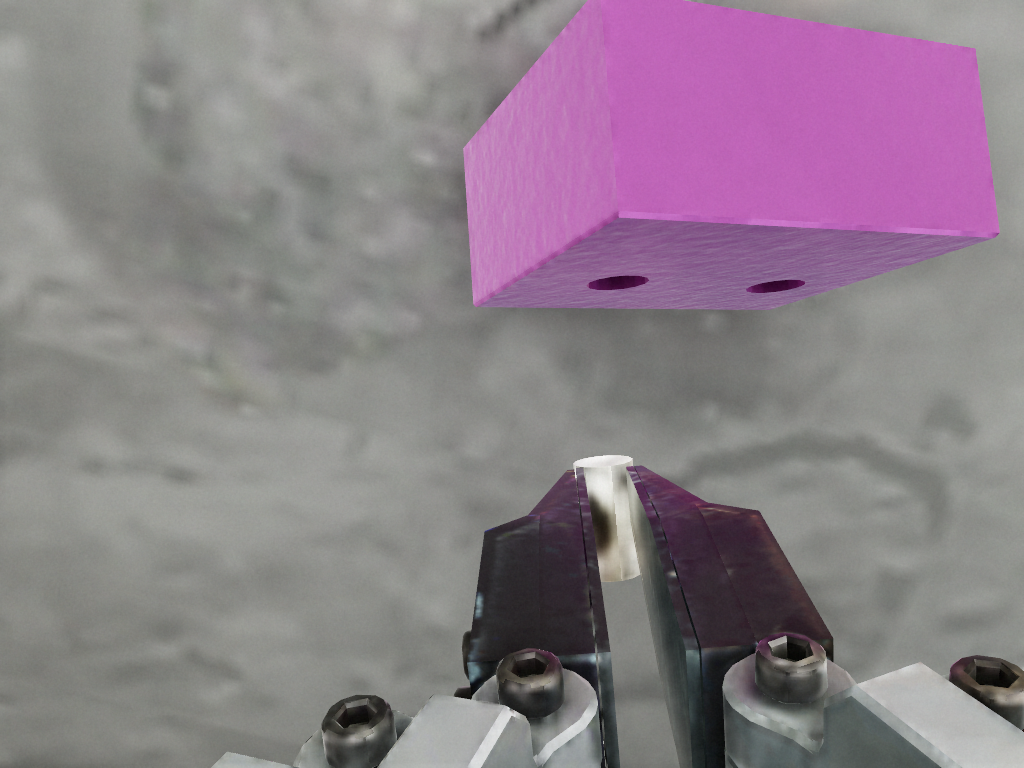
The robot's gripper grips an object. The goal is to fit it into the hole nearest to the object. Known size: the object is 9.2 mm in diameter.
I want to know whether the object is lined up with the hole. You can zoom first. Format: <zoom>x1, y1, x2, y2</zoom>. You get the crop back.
<zoom>240, 200, 760, 720</zoom>
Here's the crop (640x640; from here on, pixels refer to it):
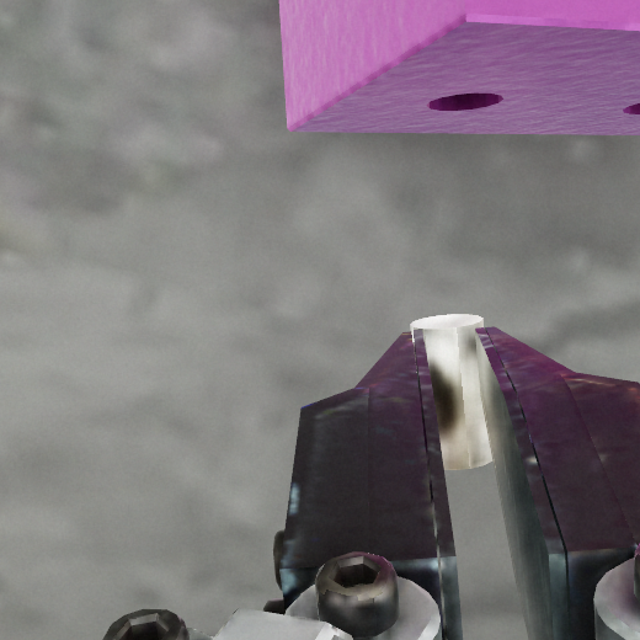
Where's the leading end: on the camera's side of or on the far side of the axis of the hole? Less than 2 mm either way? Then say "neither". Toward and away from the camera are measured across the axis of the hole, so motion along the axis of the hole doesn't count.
camera's side
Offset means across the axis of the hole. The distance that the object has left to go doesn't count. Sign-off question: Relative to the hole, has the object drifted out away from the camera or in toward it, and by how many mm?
In toward the camera, 6.6 mm
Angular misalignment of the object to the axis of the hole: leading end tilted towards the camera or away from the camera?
towards
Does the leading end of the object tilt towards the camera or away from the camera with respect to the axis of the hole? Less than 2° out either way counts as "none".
towards
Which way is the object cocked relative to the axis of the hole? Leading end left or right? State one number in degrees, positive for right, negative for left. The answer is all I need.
-1
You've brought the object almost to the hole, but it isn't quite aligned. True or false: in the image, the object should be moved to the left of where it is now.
False
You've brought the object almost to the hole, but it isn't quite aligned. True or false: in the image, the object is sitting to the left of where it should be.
True
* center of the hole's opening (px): (464, 102)
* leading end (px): (446, 321)
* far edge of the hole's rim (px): (464, 110)
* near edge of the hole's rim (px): (464, 93)
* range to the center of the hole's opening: 14.5 cm
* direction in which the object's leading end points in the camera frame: [-0.10, -0.99, -0.09]
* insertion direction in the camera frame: [-0.07, -0.99, 0.11]
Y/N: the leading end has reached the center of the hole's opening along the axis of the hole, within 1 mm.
no
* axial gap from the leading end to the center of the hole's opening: 29.1 mm
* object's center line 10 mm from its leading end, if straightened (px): (452, 401)
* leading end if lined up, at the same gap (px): (482, 319)
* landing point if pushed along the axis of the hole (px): (428, 94)
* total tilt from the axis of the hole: 11°
